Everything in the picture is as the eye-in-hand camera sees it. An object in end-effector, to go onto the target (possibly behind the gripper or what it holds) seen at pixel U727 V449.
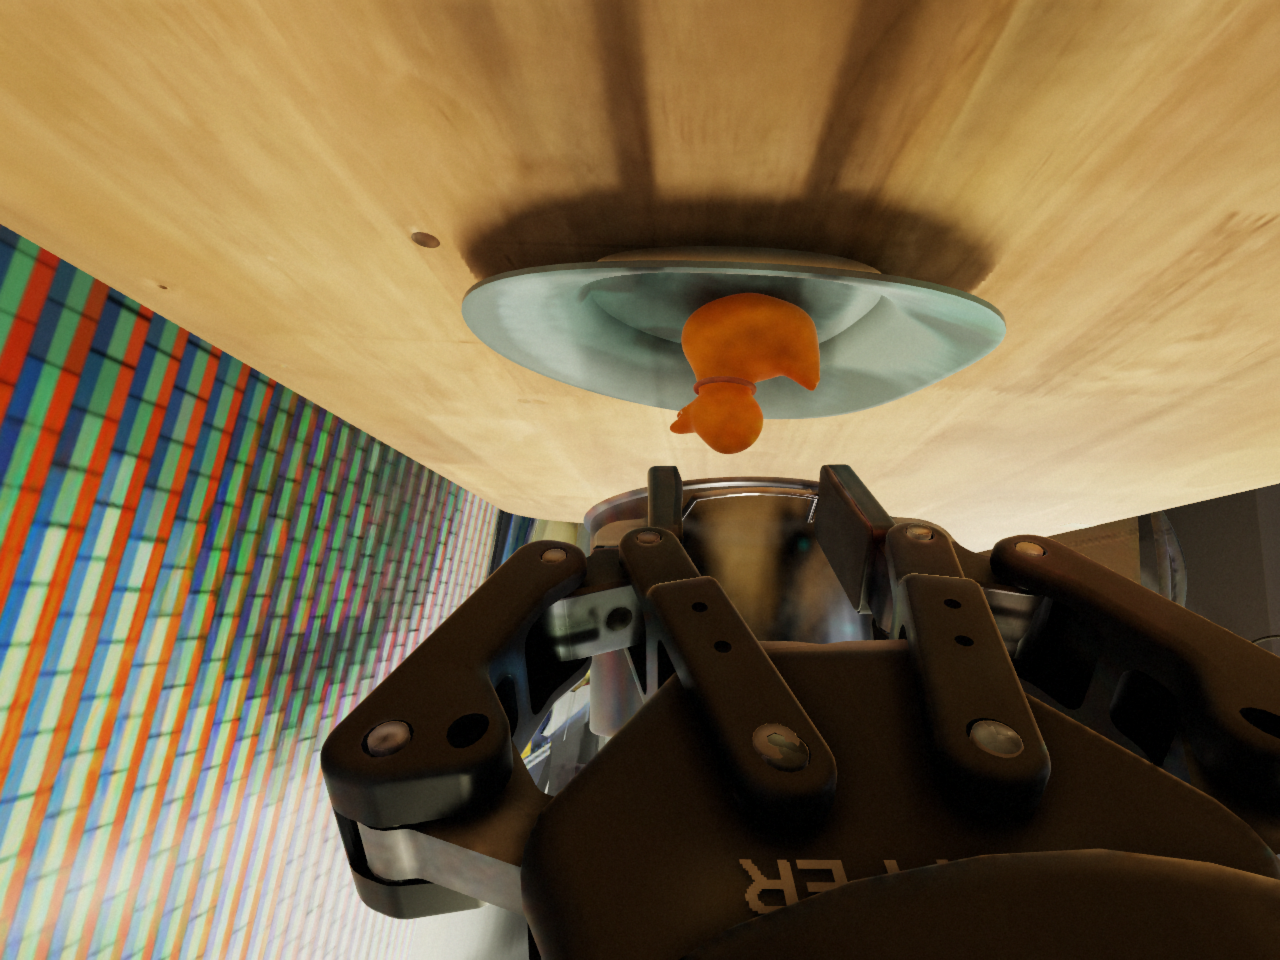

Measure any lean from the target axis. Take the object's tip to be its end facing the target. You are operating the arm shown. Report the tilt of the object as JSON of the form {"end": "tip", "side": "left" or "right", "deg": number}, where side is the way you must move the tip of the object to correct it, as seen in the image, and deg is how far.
{"end": "tip", "side": "right", "deg": 7}
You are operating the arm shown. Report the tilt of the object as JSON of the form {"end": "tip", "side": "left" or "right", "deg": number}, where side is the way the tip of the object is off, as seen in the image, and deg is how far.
{"end": "tip", "side": "left", "deg": 7}
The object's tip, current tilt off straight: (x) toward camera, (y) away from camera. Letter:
y
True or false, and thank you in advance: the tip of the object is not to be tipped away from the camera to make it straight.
True
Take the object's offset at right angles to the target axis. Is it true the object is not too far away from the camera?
No
